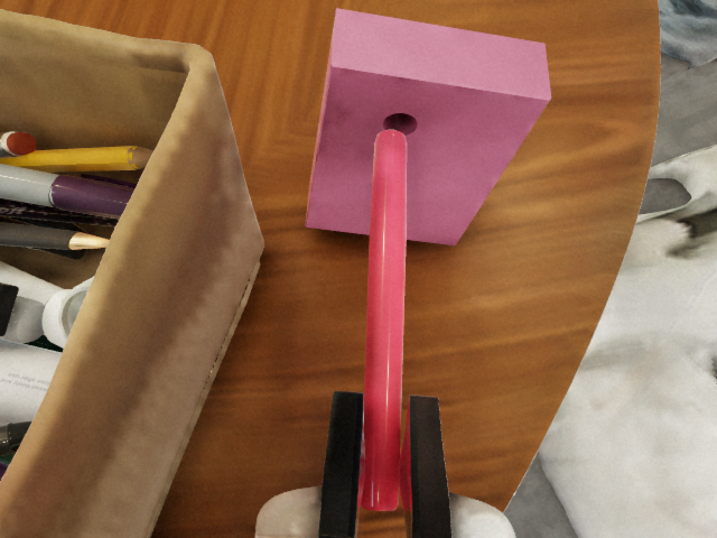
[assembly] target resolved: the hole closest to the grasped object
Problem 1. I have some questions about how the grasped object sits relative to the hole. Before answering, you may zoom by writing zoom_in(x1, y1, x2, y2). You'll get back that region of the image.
zoom_in(270, 10, 510, 250)
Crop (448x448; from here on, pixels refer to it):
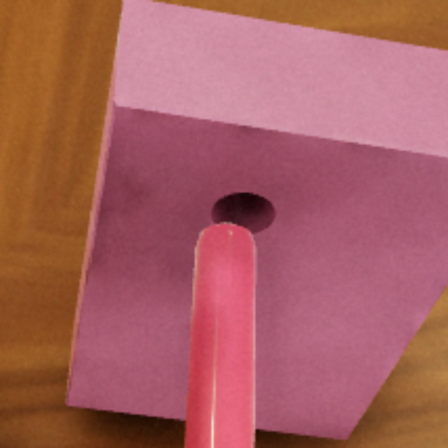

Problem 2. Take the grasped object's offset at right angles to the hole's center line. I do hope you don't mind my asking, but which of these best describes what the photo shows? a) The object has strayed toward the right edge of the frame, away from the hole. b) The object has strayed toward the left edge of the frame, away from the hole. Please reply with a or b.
b

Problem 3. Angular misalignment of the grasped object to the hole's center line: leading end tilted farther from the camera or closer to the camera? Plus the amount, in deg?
10.7 deg closer

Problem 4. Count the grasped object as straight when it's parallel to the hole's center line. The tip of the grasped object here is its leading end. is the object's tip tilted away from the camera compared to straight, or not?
no

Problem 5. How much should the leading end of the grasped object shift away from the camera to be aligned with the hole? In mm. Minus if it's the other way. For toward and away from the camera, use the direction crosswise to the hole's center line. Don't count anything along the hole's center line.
9

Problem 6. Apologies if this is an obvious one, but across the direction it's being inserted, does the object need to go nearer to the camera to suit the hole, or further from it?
further
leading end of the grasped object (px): (226, 230)
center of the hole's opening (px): (243, 214)
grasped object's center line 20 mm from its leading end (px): (222, 355)
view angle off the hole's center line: 50.2 deg
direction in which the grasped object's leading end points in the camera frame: [0.04, -0.96, 0.27]
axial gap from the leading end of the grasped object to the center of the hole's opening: 10 mm
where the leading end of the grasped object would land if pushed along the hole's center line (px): (228, 176)
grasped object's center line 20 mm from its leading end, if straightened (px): (222, 343)
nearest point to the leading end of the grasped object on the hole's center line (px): (241, 267)
